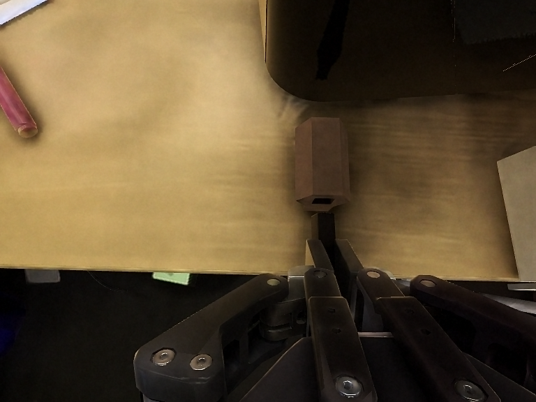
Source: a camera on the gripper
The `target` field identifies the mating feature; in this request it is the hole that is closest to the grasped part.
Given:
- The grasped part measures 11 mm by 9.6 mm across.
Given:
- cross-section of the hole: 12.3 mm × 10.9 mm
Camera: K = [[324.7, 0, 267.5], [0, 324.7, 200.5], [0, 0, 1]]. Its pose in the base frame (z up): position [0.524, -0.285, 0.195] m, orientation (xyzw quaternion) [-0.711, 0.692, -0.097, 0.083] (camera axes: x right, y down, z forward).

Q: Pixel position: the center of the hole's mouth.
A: (322, 201)
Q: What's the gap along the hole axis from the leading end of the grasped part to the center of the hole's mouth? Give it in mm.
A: 7.3 mm
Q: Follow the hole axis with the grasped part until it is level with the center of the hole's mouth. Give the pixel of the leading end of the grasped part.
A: (322, 201)
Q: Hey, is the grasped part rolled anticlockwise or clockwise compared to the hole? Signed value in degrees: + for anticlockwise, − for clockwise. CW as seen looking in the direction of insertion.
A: -13
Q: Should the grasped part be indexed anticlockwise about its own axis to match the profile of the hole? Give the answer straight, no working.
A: Yes
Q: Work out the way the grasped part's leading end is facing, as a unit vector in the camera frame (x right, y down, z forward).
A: [0.00, -0.97, 0.25]
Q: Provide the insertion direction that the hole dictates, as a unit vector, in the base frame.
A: [1.00, 0.00, 0.00]
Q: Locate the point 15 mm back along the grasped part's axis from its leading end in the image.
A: (323, 242)
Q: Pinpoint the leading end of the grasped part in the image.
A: (322, 214)
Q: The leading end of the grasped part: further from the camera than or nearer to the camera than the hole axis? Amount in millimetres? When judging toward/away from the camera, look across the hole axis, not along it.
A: Nearer, 0.1 mm
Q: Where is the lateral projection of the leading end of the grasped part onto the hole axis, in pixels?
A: (323, 214)
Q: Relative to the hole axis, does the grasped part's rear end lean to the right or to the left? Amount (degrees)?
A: Right, 1°
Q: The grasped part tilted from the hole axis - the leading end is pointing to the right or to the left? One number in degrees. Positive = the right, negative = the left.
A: -1
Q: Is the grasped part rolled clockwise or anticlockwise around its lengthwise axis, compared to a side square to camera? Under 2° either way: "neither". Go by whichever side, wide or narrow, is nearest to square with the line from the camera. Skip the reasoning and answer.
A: Clockwise
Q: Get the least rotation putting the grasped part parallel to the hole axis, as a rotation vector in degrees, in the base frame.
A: [0, 0, -1]
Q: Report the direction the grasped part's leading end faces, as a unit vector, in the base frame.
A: [1.00, 0.03, 0.01]
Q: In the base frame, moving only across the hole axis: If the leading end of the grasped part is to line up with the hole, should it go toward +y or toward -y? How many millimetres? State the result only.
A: -y, 0.5 mm
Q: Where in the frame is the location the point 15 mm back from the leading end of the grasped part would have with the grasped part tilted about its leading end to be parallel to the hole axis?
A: (322, 242)
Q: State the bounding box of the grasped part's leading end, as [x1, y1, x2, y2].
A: [310, 211, 334, 216]
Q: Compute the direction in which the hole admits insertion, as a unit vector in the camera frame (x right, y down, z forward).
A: [0.02, -0.97, 0.25]
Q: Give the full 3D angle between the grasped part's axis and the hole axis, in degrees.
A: 1°
